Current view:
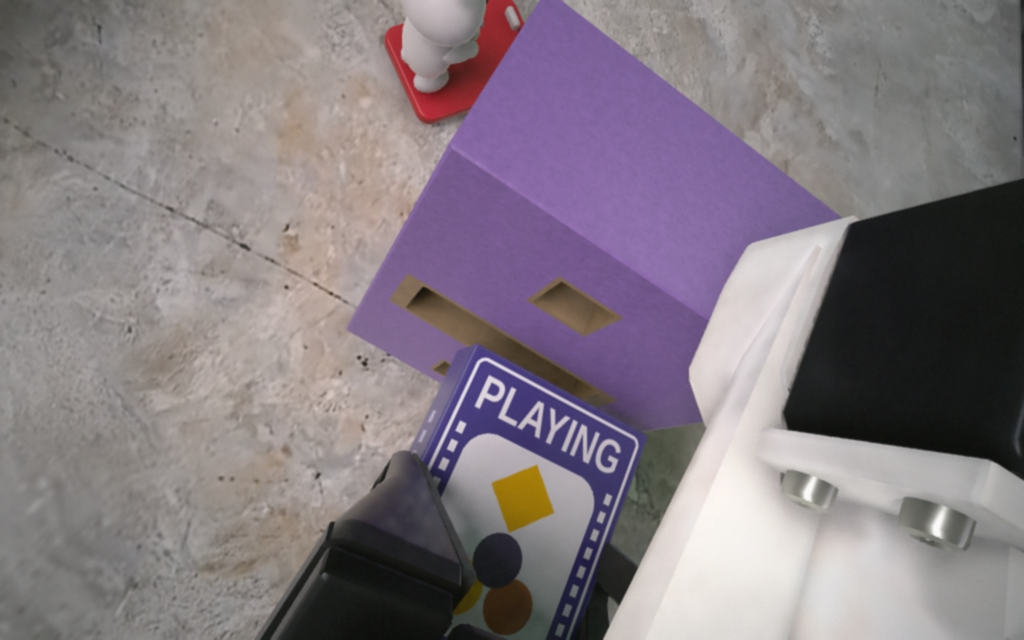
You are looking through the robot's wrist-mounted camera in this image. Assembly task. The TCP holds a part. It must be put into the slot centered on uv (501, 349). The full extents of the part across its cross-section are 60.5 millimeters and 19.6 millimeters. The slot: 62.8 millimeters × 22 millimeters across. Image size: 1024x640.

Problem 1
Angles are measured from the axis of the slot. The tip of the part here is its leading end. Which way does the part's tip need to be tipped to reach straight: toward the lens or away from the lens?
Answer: Away from the lens, by 7°.

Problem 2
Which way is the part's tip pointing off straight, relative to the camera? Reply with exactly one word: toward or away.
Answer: toward

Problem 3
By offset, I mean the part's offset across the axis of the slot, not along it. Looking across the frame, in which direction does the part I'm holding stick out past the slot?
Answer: To the right.
